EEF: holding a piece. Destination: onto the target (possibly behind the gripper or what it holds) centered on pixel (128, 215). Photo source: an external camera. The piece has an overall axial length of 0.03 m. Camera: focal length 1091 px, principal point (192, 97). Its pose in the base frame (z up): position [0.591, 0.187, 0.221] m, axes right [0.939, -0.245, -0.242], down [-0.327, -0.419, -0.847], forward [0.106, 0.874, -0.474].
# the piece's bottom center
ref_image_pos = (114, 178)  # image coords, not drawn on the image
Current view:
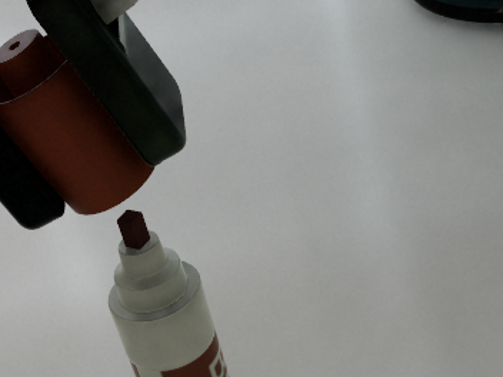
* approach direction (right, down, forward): [0.24, 0.85, 0.47]
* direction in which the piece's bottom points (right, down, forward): [0.51, 0.74, 0.44]
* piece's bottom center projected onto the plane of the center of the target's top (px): (127, 216)
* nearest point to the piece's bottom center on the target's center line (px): (115, 176)
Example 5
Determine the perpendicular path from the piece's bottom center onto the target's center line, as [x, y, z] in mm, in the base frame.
[0.3, 0.3, 0.0]
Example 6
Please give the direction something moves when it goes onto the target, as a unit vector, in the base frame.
[0.00, 0.00, -1.00]
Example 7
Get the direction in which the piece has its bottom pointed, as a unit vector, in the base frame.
[0.28, -0.05, -0.96]
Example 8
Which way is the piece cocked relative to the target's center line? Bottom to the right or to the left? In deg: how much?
16 deg right
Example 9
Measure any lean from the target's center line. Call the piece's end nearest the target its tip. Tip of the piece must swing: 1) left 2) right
1
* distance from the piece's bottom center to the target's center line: 0.4 mm
